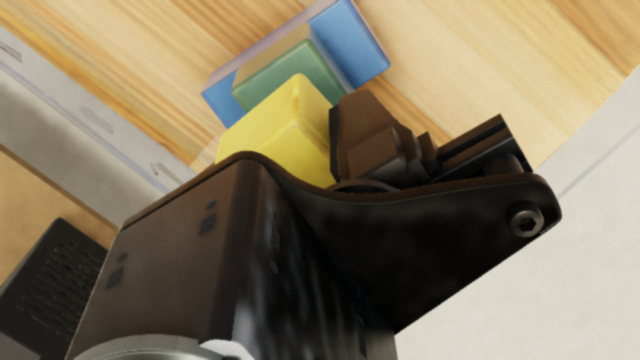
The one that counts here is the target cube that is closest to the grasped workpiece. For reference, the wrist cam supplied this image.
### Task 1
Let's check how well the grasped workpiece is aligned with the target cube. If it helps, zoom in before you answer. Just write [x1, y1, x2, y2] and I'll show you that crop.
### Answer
[130, 0, 440, 310]
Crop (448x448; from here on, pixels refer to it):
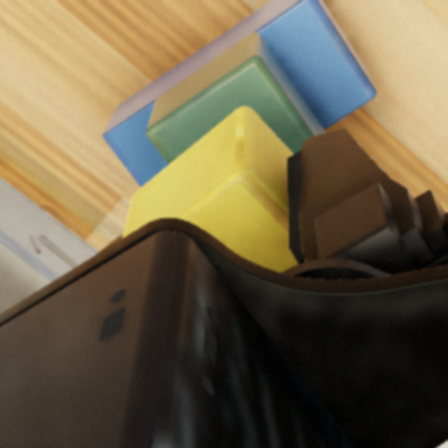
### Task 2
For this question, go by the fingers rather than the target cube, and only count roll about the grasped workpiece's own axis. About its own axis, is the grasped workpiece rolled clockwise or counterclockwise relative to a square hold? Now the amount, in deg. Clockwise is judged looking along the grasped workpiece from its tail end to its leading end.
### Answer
Counterclockwise, 7°
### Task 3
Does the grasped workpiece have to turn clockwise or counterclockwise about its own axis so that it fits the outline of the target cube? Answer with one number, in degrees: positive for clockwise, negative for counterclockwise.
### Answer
6
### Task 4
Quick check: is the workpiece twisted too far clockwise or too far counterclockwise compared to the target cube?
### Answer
counterclockwise
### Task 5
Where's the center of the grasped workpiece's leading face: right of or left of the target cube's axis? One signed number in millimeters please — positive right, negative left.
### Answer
-0.1
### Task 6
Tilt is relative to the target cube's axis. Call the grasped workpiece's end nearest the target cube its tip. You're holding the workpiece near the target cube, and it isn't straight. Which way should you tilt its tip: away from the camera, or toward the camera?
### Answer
away
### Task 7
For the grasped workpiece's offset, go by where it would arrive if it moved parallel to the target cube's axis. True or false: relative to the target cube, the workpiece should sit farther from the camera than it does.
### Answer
False
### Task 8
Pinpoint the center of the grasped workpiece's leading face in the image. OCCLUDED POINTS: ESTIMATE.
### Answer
(239, 205)
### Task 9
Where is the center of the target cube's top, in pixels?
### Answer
(241, 152)
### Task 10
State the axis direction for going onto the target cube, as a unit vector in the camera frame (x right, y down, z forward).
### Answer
[-0.02, -0.38, 0.93]
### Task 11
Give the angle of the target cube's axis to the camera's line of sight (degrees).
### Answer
16°
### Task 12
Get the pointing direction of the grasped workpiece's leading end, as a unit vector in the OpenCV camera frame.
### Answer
[-0.02, -0.50, 0.87]
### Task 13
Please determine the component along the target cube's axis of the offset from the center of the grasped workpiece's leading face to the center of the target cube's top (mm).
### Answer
27.3 mm
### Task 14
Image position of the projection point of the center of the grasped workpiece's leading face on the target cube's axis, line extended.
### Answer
(240, 193)
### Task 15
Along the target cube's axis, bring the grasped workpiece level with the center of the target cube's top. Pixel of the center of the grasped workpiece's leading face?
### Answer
(240, 163)
